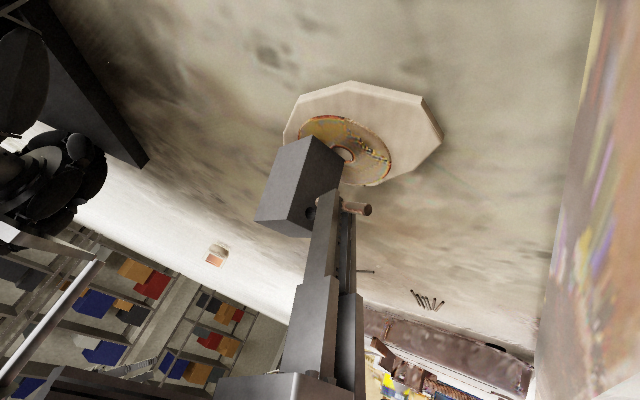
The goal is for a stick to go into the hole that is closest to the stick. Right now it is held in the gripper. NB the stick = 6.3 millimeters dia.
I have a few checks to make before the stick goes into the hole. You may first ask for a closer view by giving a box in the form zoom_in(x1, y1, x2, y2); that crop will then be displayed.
zoom_in(260, 150, 360, 250)
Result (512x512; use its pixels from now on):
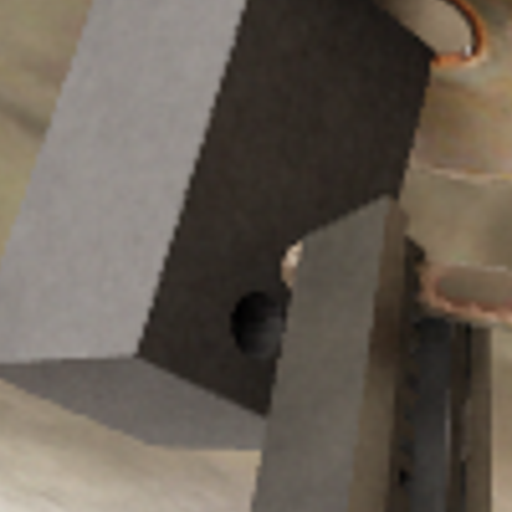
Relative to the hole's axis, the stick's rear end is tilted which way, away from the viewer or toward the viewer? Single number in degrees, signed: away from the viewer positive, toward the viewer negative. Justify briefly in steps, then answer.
If it were straight, the stick would be seen about 43° from end-on
It's seen about 36° from end-on
Its rear end leans 43 - 36 = 7° toward the viewer, so its leading end points away from the viewer
Answer: -7
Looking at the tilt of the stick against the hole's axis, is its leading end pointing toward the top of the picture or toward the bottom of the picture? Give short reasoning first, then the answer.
Leading end at (301, 267)
30 mm back along its center line: (464, 293)
If it were straight, that would be at (487, 246)
The difference has a component of 44.8 px toward the bottom of the picture
At about 9.26 px/mm, that's 44.8 / 9.26 = 4.8 mm
Its rear end leans asin(4.8 / 30) = 9° that way, so its leading end points toward the top of the picture
Answer: Up
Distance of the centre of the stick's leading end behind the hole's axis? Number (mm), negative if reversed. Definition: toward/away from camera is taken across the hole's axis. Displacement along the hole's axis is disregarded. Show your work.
Leading end at (301, 267), hole at (258, 325)
Gap along the axis ≈ 5.8 mm
Pushed straight in, it lands at (271, 271)
Its miss has a component of 17.9 px away from the viewer
Scale that way ≈ 5.96 px/mm
Offset = 17.9 / 5.96 = 3.0 mm
Answer: 3.0
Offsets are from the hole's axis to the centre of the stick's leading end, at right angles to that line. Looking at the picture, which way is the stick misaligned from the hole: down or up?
Up
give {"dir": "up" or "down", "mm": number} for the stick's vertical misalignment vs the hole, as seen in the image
{"dir": "up", "mm": 6.7}
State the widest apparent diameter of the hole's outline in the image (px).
69
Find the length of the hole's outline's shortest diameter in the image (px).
52
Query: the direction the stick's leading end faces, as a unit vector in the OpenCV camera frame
[-0.58, -0.08, 0.81]
